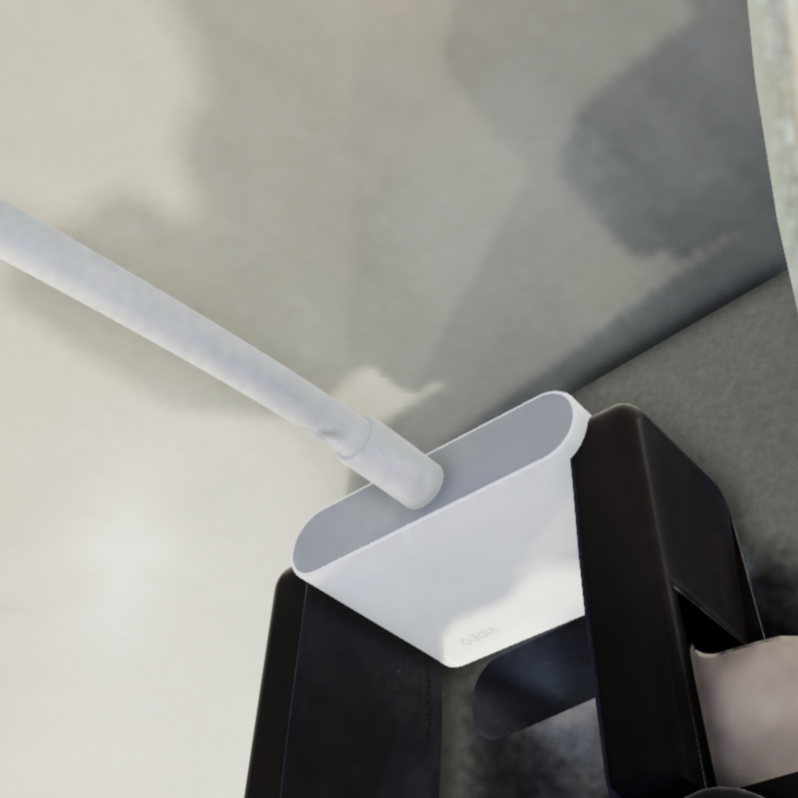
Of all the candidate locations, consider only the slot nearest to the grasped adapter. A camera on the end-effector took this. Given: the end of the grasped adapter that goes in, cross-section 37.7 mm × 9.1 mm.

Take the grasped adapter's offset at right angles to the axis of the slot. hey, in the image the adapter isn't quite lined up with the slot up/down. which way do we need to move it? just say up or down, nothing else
down
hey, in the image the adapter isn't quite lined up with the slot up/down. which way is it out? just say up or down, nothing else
up
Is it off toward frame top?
Yes
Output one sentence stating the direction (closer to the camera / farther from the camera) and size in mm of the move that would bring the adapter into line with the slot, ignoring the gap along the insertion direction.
Move it 6.4 mm closer to the camera.
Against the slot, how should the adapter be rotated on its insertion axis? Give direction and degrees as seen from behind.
Anticlockwise 2°
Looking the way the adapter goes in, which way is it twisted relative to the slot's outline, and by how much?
Clockwise, 2°
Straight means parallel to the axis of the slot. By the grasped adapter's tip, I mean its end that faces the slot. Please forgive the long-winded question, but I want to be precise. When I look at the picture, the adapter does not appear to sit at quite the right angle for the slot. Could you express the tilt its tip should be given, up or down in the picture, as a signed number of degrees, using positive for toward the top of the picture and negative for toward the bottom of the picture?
+2°
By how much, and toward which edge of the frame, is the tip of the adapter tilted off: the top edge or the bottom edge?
2° toward the bottom edge
